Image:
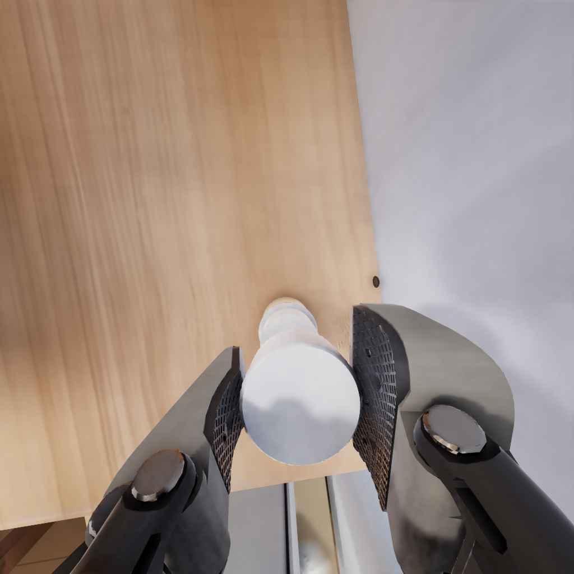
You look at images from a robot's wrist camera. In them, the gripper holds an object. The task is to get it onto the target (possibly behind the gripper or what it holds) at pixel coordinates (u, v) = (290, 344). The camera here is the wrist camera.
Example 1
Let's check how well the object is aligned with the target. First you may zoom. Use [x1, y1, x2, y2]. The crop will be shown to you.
[200, 290, 370, 460]
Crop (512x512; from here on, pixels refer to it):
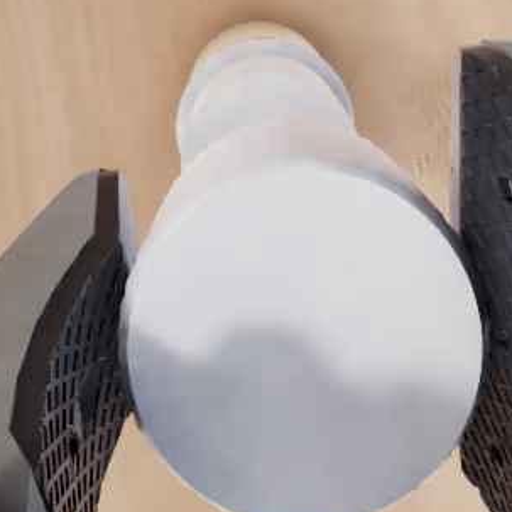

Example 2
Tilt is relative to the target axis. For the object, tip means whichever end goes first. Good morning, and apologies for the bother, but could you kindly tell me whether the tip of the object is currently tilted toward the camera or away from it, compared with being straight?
Away

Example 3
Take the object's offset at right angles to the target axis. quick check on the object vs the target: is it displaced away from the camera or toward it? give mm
away from the camera, 3 mm

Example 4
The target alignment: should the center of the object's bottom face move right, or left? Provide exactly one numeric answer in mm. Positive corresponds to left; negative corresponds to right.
0

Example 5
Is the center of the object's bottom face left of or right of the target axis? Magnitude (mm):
0 mm
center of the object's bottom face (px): (292, 258)
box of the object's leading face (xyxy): [151, 117, 432, 399]
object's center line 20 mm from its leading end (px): (302, 328)
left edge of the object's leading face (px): (153, 284)
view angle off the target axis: 17°
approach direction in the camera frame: [-0.04, -0.05, 1.00]
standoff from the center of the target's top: 33 mm
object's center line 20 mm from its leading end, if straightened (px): (308, 342)
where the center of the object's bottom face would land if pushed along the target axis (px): (277, 178)
